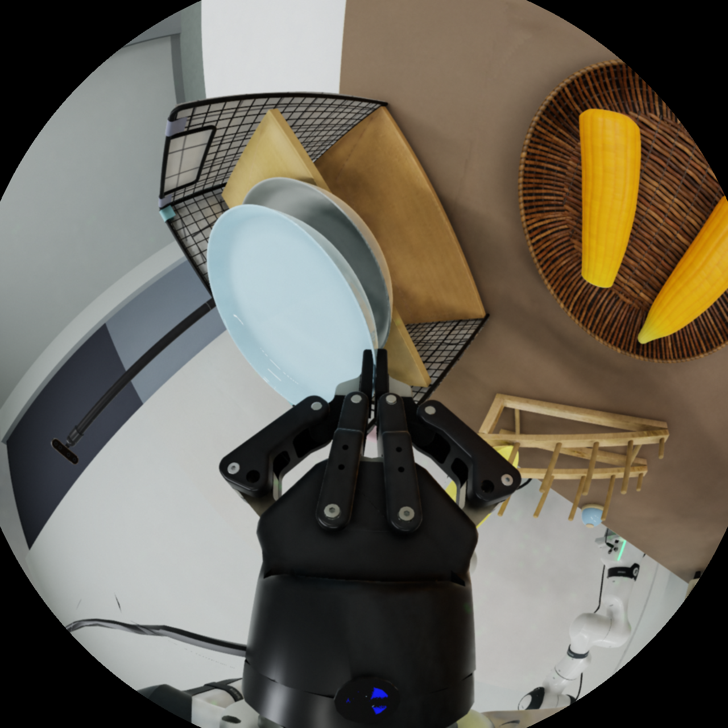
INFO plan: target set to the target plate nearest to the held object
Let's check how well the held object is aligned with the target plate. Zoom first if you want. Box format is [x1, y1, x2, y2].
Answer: [220, 110, 560, 450]
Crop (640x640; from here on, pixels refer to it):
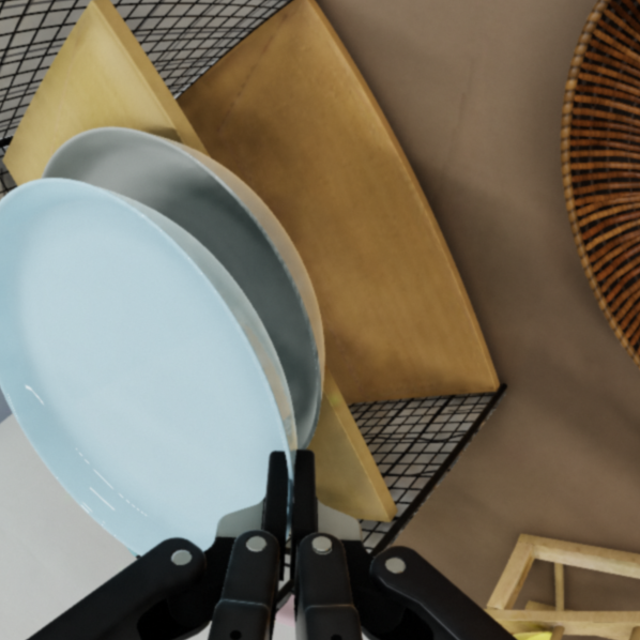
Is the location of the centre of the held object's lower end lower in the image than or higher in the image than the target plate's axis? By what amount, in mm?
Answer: Lower, 17.9 mm
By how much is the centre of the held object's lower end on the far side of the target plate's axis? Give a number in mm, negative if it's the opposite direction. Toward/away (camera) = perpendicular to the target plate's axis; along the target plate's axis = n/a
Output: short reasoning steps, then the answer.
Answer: Leading end at (136, 381), target plate at (150, 322)
Gap along the axis ≈ 27.5 mm
Pushed straight in, it lands at (181, 348)
Its miss has a component of 10.0 px to the near side
Scale that way ≈ 1.12 px/mm
Offset = 10.0 / 1.12 = 8.9 mm
Answer: -8.9
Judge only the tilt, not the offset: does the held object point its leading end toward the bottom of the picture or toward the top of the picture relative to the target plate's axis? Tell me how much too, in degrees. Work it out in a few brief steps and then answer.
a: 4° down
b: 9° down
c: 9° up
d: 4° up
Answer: Leading end at (136, 381)
20 mm back along its center line: (101, 405)
If it were straight, that would be at (101, 409)
The difference has a component of 3.4 px toward the top of the picture
At about 2.44 px/mm, that's 3.4 / 2.44 = 1.4 mm
Its rear end leans asin(1.4 / 20) = 4° that way, so its leading end points toward the bottom of the picture
Answer: a
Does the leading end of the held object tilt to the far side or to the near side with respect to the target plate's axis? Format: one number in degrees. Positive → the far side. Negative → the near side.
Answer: 7
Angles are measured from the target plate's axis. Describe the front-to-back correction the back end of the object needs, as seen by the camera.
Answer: Leaning away from the camera
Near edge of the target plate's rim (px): (264, 236)
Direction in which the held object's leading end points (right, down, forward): [0.56, -0.57, 0.60]
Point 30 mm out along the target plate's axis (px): (101, 356)
